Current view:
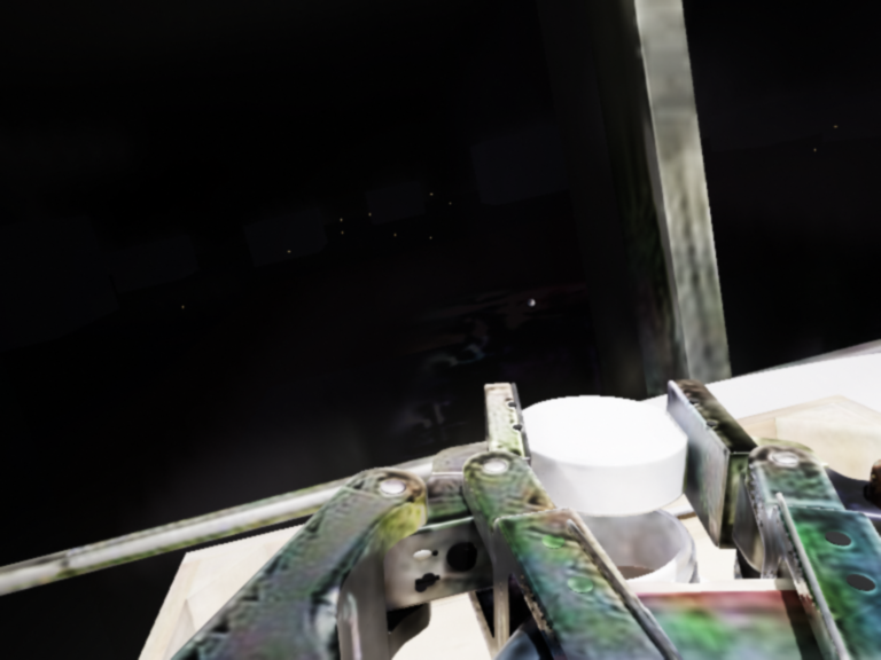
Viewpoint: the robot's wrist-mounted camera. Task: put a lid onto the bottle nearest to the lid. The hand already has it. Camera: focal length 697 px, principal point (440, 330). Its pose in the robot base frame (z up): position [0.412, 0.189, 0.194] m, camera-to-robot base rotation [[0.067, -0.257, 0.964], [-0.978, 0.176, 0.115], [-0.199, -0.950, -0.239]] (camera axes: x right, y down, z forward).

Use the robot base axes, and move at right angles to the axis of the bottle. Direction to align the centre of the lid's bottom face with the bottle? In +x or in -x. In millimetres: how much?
-x, 3.4 mm

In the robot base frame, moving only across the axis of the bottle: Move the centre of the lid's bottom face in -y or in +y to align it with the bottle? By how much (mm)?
-y, 0.5 mm

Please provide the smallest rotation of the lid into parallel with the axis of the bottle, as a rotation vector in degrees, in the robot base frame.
[-9, 0, 0]

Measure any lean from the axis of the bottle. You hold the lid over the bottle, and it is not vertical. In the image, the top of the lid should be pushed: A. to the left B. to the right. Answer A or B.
A

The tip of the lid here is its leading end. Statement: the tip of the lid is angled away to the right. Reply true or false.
false

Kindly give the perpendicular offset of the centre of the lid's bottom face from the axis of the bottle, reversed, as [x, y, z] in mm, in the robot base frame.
[-3.4, -0.5, 0.0]

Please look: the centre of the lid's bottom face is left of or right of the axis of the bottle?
left

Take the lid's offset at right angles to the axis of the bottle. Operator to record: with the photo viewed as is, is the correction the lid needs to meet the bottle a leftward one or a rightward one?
Rightward

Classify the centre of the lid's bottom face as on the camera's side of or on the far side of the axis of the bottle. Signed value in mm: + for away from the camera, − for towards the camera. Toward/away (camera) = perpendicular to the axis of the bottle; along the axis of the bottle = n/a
3.3

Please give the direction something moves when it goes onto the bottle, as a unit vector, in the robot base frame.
[0.00, 0.00, -1.00]
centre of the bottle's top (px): (610, 538)
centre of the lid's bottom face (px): (596, 472)
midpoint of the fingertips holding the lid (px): (588, 418)
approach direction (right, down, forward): [0.20, 0.95, 0.24]
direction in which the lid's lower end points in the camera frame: [0.04, 0.97, 0.26]
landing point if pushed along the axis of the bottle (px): (606, 531)
